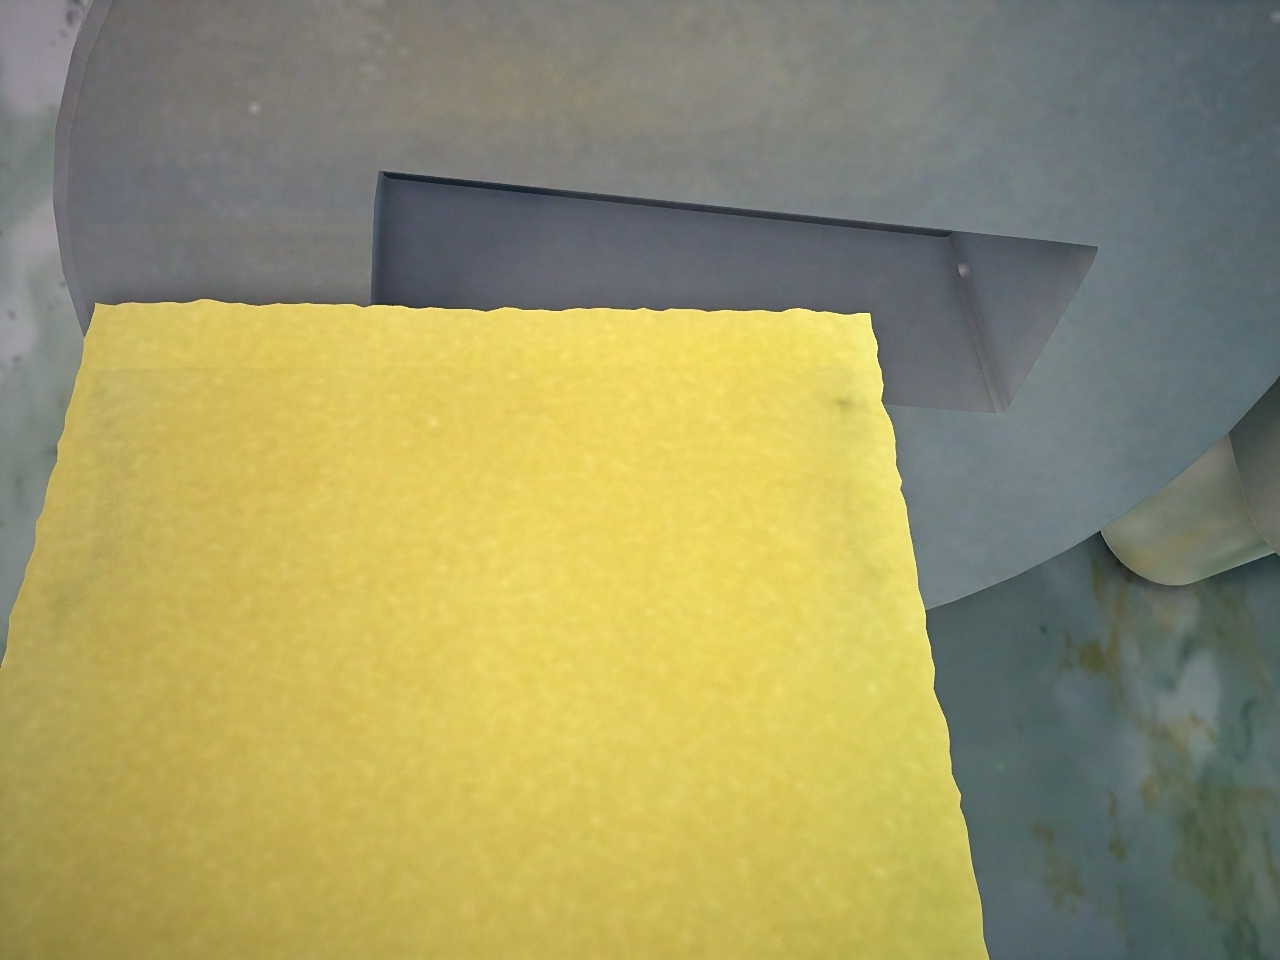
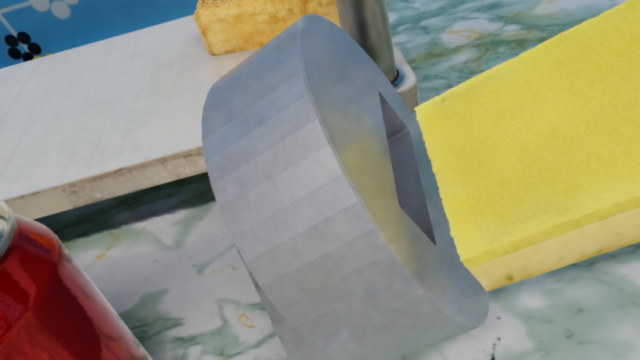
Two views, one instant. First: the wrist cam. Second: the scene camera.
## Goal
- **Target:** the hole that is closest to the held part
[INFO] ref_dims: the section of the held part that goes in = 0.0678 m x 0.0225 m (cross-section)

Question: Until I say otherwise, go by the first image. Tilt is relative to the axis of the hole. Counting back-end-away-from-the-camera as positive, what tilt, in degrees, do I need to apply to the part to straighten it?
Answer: -5.3 degrees
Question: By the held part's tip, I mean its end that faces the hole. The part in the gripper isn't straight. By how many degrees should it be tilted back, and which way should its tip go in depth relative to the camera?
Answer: 5.3°, tip away from the camera
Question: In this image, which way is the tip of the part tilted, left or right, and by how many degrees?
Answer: Right, 1.9 degrees
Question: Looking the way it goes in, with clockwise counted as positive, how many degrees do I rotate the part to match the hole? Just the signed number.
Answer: +7.1
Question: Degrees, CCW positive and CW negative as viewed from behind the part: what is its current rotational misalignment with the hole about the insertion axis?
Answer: 7.1°
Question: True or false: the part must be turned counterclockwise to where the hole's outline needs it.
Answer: False
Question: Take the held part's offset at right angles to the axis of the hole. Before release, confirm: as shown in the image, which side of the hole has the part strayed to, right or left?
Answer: Left
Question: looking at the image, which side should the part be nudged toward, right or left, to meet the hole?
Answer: right
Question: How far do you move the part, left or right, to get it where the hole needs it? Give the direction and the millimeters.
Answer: 22.8 mm right
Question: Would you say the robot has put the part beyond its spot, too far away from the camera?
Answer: No
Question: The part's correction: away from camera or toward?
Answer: Away from the camera.
